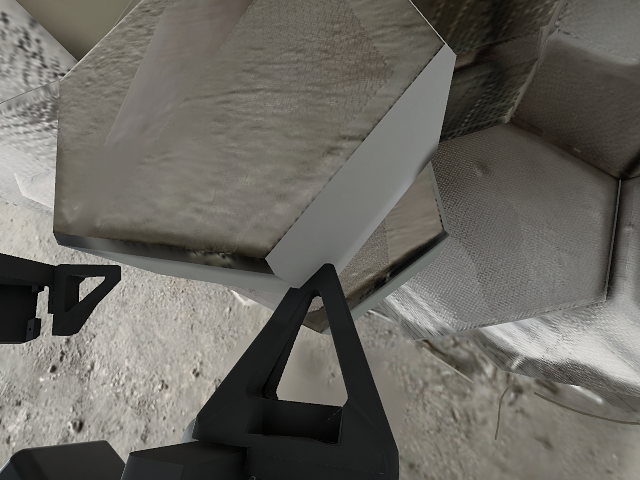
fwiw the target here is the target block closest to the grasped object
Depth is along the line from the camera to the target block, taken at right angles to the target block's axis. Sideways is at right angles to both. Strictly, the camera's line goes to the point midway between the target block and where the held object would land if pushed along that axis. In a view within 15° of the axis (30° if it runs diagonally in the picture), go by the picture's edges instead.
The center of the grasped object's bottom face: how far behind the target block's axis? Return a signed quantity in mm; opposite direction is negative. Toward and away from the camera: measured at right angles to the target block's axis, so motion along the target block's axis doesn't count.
19
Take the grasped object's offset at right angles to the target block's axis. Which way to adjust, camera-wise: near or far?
Near.
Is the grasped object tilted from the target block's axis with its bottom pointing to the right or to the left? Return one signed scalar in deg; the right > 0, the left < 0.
1.4
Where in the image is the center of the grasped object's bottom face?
[269, 153]
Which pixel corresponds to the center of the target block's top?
[306, 186]
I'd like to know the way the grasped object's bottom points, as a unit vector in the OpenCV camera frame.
[0.24, 0.33, 0.91]
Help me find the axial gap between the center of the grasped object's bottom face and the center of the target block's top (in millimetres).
33
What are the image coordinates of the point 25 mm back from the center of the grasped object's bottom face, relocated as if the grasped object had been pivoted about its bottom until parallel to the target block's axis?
[255, 130]
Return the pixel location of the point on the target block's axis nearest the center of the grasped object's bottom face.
[294, 163]
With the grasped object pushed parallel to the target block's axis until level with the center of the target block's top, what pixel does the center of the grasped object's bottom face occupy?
[284, 177]
